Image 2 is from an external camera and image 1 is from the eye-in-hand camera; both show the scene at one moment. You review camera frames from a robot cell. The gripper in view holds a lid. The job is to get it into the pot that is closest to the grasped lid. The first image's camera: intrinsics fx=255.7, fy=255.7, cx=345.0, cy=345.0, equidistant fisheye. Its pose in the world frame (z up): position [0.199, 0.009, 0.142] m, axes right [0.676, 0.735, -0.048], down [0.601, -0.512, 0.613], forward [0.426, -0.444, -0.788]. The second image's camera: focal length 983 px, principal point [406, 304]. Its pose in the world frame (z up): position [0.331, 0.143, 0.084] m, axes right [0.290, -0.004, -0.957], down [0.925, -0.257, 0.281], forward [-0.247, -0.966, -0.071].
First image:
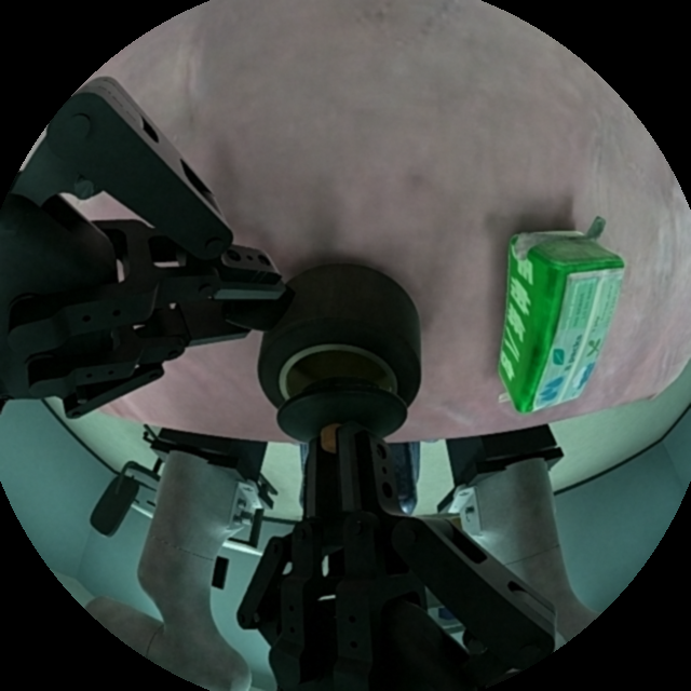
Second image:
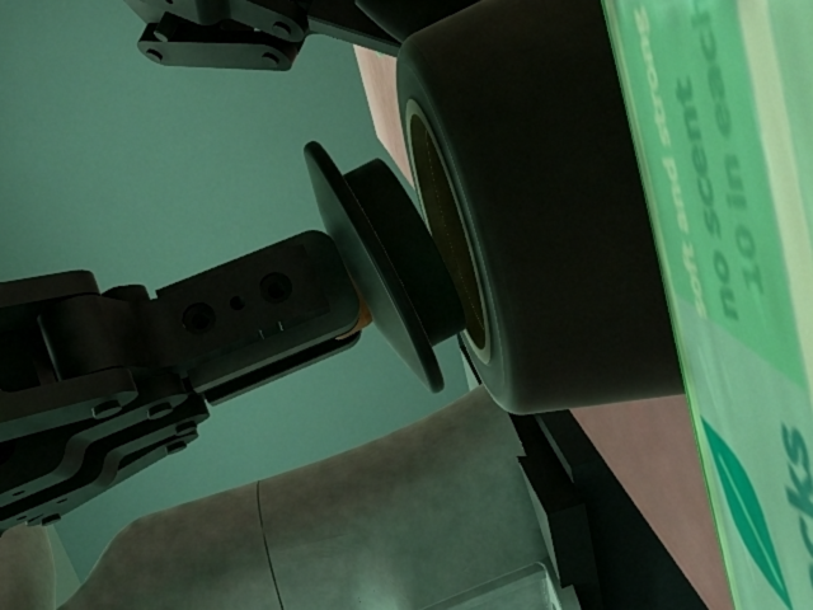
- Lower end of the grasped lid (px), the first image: [341, 400]
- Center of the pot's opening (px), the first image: [337, 391]
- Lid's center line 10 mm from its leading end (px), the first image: [342, 418]
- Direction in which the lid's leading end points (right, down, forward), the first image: [-0.06, -0.74, 0.67]
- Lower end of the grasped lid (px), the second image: [421, 244]
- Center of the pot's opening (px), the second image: [446, 233]
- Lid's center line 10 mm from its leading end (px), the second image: [380, 265]
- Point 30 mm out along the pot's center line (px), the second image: [315, 270]
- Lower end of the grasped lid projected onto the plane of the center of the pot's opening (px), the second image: [448, 236]
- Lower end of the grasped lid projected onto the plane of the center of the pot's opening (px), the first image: [342, 391]
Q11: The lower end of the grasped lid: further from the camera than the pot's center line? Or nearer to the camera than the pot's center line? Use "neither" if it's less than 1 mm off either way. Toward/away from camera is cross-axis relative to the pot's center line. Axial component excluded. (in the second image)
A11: Nearer
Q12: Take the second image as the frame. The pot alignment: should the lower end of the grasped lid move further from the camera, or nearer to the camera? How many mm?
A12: 2 mm further
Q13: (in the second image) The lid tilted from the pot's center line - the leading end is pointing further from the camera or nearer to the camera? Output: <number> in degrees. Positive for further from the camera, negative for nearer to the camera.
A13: 1.4
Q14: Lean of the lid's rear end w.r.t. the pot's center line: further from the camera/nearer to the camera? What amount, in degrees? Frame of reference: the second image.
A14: 1.4 degrees nearer
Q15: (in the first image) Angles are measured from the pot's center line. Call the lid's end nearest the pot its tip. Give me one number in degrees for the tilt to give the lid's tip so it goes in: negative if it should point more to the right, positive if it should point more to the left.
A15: -6.7°
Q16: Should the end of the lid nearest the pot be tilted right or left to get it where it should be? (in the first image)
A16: right
